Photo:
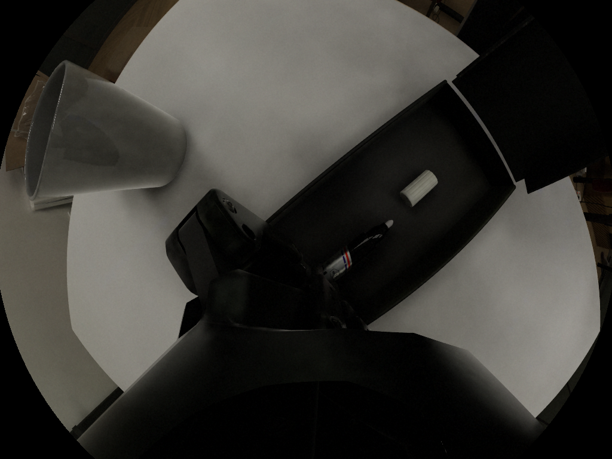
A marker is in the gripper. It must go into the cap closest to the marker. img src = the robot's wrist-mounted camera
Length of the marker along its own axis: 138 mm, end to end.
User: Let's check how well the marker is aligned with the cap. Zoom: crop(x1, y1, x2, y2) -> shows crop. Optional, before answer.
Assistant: crop(340, 160, 440, 260)
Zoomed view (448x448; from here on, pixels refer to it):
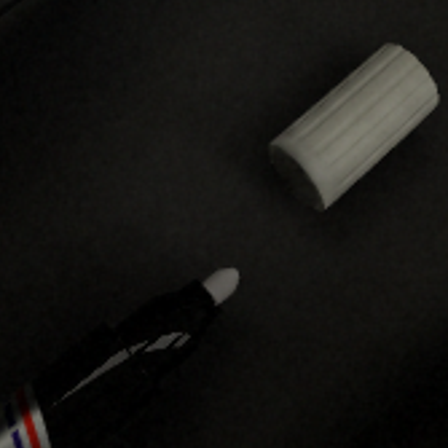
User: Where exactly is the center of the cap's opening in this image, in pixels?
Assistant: [294, 178]
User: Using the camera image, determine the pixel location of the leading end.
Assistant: [237, 270]
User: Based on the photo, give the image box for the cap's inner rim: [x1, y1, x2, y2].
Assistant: [270, 149, 319, 207]
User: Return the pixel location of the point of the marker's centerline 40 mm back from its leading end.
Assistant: [38, 435]
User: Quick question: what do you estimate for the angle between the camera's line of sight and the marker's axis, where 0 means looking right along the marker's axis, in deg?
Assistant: 80.7 degrees
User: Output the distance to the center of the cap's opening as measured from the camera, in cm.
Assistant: 15.7 cm
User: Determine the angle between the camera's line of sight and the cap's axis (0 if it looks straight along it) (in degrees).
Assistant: 74.1 degrees
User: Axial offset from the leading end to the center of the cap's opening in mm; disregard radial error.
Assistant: 17 mm
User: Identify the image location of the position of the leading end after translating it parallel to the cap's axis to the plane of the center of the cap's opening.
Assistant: [317, 201]
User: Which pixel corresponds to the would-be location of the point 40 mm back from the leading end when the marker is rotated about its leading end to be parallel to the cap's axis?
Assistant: [37, 434]
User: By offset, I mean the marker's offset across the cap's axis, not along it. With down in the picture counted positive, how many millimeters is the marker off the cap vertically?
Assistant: 5 mm
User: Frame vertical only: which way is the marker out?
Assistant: Toward the bottom
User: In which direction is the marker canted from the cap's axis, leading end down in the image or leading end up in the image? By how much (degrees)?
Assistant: up, 0.3 degrees
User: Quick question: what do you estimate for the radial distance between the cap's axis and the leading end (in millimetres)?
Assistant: 5 mm
